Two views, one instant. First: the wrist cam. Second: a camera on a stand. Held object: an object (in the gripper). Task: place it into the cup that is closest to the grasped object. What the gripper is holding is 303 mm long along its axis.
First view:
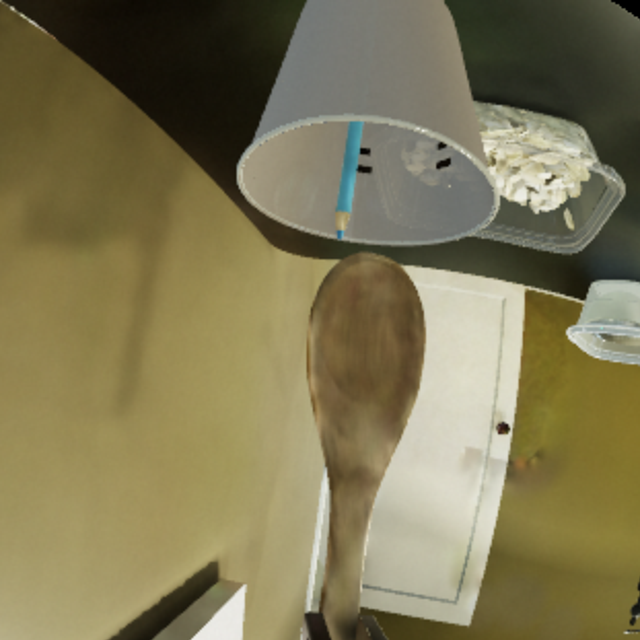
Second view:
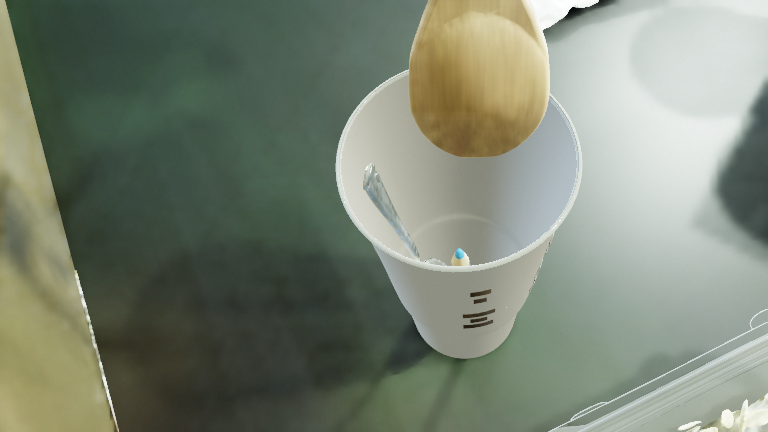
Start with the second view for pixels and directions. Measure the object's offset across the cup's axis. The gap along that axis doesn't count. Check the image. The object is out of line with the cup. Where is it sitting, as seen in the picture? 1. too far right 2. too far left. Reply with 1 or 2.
1
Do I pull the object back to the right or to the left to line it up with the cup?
left
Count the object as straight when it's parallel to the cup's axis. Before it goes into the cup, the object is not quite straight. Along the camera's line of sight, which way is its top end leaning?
Away from the camera
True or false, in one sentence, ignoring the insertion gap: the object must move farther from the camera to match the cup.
True, it must move farther from the camera.
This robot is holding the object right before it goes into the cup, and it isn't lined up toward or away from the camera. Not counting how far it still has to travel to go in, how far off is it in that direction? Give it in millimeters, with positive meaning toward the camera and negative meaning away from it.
+11.1 mm
